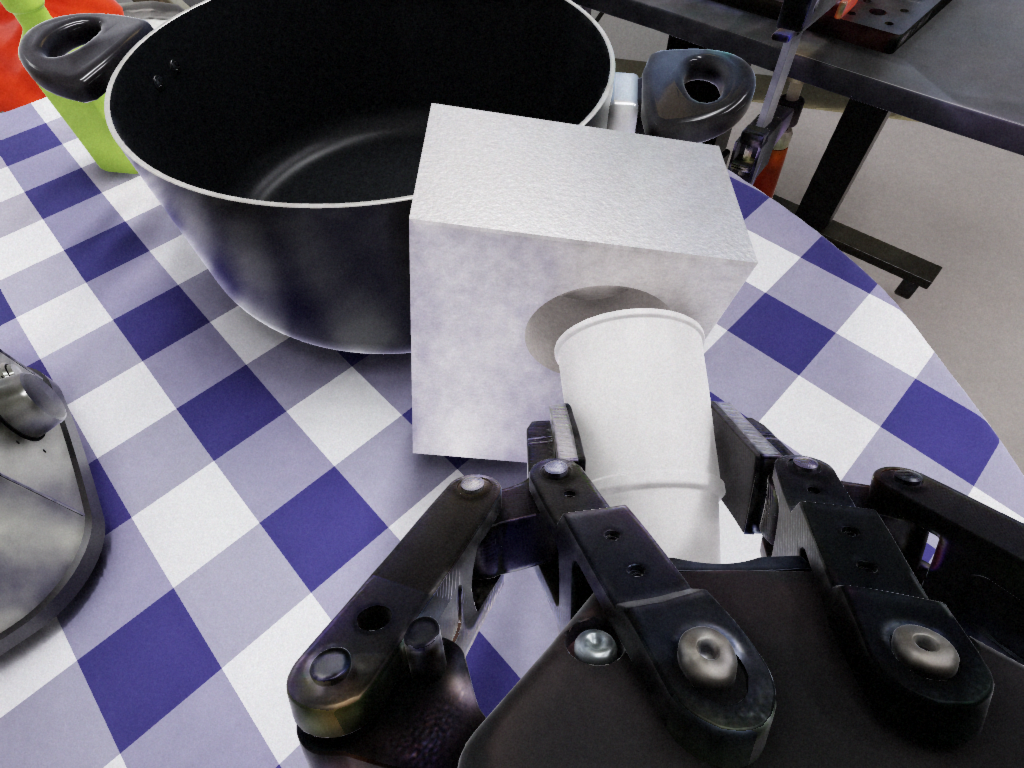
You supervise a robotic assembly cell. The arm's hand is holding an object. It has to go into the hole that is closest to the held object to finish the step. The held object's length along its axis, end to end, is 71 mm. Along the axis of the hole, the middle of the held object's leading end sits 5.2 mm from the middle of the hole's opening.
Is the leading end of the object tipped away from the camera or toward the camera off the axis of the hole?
Toward
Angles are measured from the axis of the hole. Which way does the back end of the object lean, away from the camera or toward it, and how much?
Away from the camera, 10 degrees.
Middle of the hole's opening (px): (599, 336)
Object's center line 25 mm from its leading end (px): (637, 420)
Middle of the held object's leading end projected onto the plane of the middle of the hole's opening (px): (626, 333)
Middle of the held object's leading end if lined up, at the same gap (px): (600, 349)
